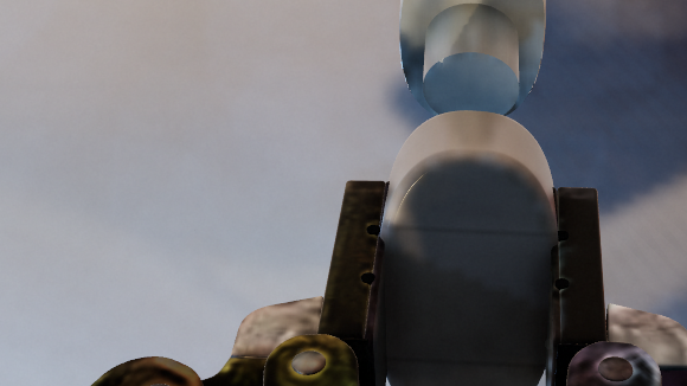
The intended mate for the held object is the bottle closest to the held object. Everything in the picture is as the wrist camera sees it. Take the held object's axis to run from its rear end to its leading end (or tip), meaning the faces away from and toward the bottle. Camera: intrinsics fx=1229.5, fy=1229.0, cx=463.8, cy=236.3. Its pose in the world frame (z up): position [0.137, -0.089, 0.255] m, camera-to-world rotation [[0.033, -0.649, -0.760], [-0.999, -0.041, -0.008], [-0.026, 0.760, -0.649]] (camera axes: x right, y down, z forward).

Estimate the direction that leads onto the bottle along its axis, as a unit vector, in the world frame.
[0.00, 0.00, -1.00]
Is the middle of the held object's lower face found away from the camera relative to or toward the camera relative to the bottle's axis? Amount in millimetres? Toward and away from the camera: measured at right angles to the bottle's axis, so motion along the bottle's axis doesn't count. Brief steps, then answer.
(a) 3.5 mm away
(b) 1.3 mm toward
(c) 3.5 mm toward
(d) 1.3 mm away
Leading end at (468, 244), bottle at (470, 89)
Gap along the axis ≈ 40.9 mm
Pushed straight on, it lands at (473, 75)
Its miss has a component of 14.1 px toward the camera
Scale that way ≈ 4.02 px/mm
Offset = 14.1 / 4.02 = 3.5 mm
Answer: c
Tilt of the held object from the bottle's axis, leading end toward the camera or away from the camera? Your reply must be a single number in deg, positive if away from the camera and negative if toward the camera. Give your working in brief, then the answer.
If it were straight, the held object would be seen about 50° from end-on
It's seen about 23° from end-on
Its rear end leans 50 - 23 = 27° toward the camera, so its leading end points away from the camera
Answer: 27
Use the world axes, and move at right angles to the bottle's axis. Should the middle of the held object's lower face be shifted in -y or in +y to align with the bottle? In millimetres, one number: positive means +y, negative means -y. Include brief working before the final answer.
Move right ≈ -0.4 mm, along [0.01, -1.00, 0.00]
Move away from the camera ≈ 3.5 mm, along [-1.00, -0.01, 0.00]
y: -0.4 × -1.0 + 3.5 × -0.01 = 0.4 mm
Answer: 0.4
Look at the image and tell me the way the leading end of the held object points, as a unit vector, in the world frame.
[-0.46, -0.01, -0.89]
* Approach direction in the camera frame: [0.03, -0.76, 0.65]
